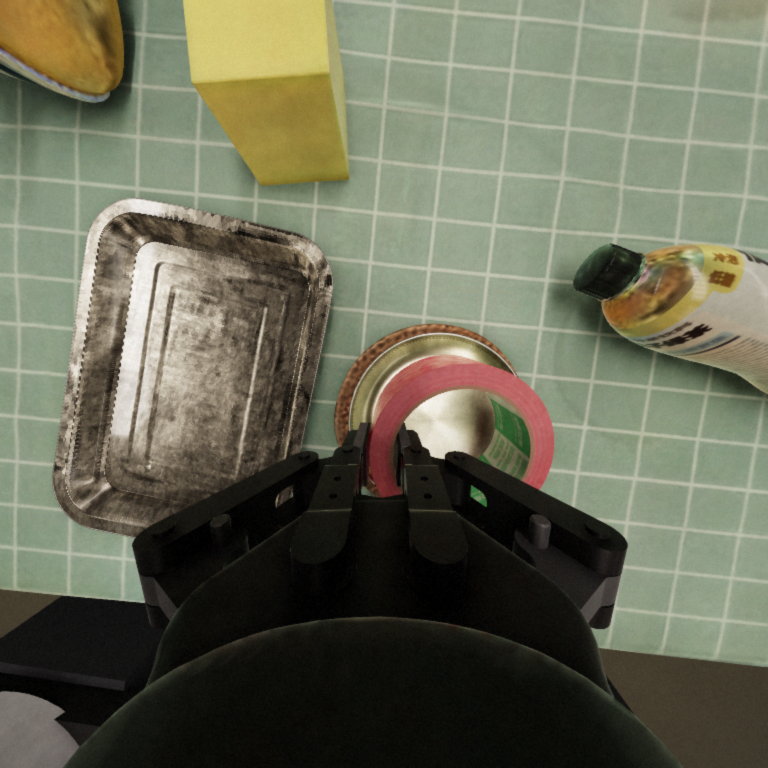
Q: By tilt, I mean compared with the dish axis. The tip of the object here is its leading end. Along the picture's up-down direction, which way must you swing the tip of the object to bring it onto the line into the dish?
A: Downward

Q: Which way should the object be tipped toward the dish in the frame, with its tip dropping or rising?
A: dropping

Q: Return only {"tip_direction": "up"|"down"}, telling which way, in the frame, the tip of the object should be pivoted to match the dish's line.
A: {"tip_direction": "down"}

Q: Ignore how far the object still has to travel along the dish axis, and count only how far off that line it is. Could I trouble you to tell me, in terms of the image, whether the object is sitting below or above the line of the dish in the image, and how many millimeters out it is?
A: Above, 1 mm

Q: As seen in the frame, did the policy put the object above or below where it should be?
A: Above
